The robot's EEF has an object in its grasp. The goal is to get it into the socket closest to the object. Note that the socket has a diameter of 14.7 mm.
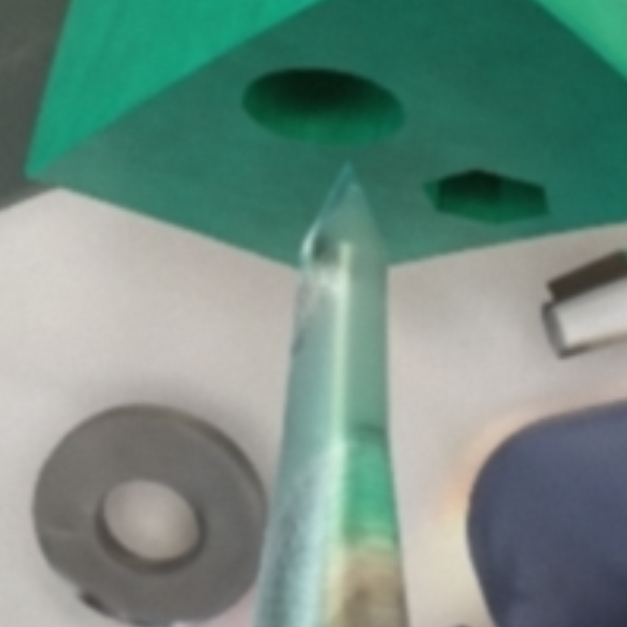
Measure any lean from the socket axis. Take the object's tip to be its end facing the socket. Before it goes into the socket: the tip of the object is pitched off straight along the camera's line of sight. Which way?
Toward the lens
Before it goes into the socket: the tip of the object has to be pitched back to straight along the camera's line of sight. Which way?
Away from the lens
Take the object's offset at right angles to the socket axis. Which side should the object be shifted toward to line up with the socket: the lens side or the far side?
the lens side
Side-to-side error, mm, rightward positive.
3 mm
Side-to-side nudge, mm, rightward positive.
-3 mm
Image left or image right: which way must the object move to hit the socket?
Image left
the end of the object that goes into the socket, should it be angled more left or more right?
right
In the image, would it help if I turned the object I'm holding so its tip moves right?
Yes
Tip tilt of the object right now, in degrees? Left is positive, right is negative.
+5°
